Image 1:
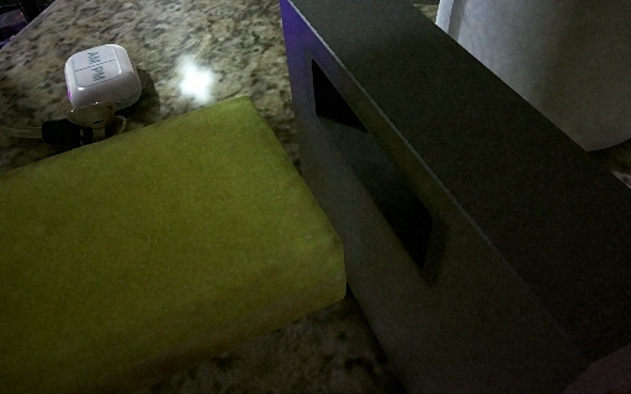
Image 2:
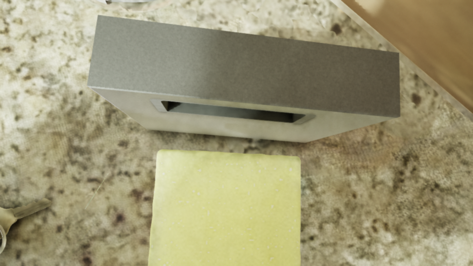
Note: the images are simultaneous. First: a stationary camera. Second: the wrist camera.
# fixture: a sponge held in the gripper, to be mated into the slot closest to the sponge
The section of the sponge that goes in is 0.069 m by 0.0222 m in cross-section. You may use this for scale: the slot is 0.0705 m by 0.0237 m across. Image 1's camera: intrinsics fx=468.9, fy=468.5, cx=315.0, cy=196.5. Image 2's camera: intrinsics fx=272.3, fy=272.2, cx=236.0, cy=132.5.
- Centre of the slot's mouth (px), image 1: (361, 153)
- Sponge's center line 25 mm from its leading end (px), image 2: (227, 203)
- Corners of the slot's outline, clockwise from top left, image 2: (160, 100), (308, 114), (292, 122), (167, 111)
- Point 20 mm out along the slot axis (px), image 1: (296, 177)
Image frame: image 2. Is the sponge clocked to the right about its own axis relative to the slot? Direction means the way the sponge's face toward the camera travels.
No
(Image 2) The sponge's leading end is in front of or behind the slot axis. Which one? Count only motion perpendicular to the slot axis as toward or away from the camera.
Behind
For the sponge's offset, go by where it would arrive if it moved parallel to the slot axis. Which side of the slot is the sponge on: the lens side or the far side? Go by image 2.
the far side
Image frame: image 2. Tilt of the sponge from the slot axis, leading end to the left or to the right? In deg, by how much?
2 degrees left
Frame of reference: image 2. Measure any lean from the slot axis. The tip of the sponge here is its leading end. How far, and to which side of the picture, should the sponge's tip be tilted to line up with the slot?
2° to the right
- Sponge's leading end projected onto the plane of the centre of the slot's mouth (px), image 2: (232, 113)
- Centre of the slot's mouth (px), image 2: (233, 112)
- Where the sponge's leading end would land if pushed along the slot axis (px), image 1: (360, 157)
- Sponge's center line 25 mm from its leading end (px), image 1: (208, 213)
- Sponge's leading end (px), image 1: (294, 181)
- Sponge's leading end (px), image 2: (229, 153)
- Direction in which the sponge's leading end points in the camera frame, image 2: [0.04, -0.99, 0.15]
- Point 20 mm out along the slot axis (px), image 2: (230, 151)
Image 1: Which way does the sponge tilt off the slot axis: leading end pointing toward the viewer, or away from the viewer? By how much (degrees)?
2 degrees away
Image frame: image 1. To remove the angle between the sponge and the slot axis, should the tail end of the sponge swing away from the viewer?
Yes
